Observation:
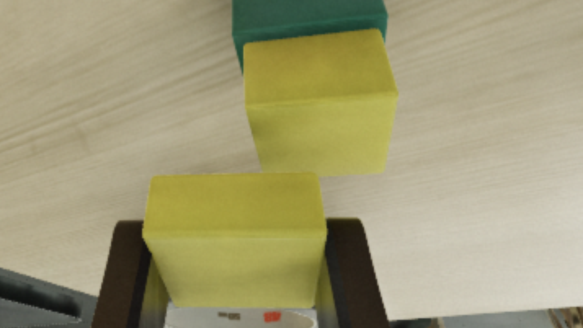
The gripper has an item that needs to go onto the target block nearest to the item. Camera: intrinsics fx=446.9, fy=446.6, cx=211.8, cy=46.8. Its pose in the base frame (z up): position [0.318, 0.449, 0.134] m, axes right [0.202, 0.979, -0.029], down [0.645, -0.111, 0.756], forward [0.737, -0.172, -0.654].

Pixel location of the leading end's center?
(238, 216)
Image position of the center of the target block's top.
(322, 145)
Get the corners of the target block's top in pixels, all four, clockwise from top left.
(243, 108), (401, 94), (386, 175), (263, 182)
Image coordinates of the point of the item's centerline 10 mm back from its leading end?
(238, 271)
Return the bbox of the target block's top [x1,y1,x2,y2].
[243, 94, 401, 182]
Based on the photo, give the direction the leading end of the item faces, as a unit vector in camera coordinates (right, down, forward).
[0.03, -0.68, 0.73]
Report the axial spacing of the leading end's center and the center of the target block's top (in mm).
14.7
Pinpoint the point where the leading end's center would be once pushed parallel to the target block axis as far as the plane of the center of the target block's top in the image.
(237, 147)
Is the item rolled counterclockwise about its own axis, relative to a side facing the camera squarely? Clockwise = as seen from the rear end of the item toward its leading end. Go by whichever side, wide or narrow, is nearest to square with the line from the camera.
yes
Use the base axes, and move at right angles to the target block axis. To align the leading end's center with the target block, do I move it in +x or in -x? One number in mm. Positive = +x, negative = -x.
1.8
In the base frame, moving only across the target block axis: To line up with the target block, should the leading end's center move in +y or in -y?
+y
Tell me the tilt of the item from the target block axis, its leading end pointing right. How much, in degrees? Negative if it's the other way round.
-1
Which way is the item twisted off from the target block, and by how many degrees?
Clockwise, 6°
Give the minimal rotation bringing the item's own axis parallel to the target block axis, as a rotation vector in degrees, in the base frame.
[1, 6, 0]
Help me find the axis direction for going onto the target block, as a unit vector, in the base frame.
[0.00, 0.00, -1.00]
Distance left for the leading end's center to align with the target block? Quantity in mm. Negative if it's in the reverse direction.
-17.5
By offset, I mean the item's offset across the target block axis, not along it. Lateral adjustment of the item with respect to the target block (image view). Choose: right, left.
Right
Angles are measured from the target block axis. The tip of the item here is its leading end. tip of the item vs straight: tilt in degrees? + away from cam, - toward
+6°
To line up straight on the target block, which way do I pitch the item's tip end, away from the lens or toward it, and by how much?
Toward the lens, 6°
